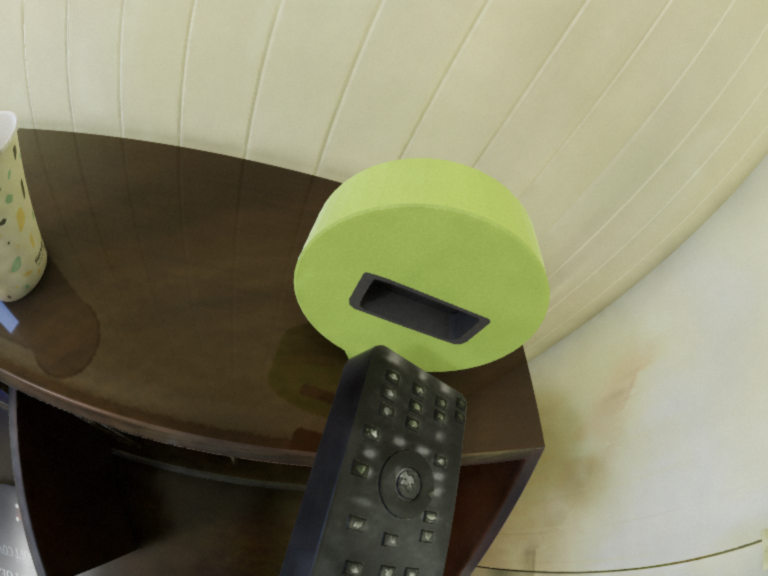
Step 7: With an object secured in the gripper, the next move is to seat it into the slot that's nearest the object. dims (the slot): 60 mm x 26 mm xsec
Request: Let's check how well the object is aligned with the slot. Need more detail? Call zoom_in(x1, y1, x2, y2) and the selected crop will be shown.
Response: zoom_in(240, 156, 660, 576)
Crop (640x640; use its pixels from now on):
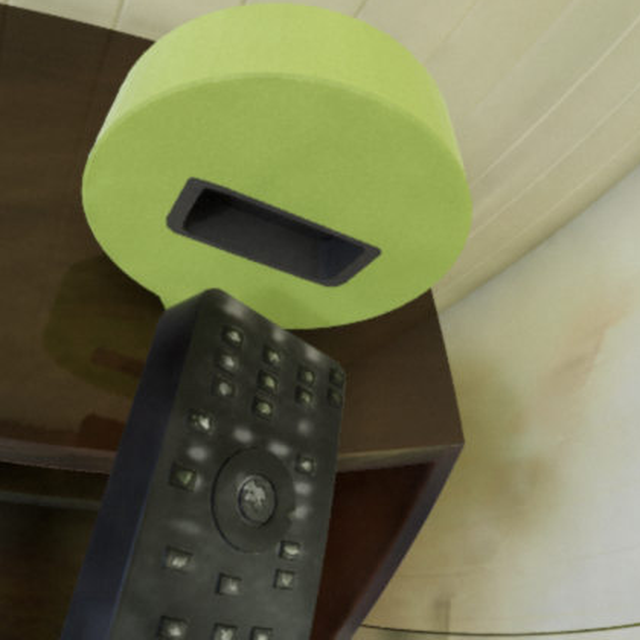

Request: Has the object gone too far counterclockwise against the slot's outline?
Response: No

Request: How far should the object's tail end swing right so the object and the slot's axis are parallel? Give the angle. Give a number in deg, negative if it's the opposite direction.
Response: +3.6

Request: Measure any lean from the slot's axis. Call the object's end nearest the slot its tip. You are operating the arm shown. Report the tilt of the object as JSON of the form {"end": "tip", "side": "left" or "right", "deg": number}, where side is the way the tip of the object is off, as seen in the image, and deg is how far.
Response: {"end": "tip", "side": "right", "deg": 3.6}

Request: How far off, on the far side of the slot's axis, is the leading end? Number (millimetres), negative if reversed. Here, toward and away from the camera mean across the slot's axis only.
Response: +0.9

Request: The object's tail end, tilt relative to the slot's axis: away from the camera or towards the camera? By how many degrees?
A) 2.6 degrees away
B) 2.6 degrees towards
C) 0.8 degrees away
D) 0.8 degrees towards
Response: B

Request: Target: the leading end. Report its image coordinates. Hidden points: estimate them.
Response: (259, 337)

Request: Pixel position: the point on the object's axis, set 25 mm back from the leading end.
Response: (243, 415)

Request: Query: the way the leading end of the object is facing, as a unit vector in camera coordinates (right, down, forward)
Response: [0.20, -0.71, 0.67]

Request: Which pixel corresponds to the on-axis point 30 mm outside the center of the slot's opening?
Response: (265, 318)

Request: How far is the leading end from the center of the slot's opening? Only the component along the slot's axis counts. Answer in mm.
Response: 36.4 mm

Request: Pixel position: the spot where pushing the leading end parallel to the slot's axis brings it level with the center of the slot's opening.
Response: (269, 241)

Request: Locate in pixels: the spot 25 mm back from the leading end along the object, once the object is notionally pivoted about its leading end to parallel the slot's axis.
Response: (249, 417)
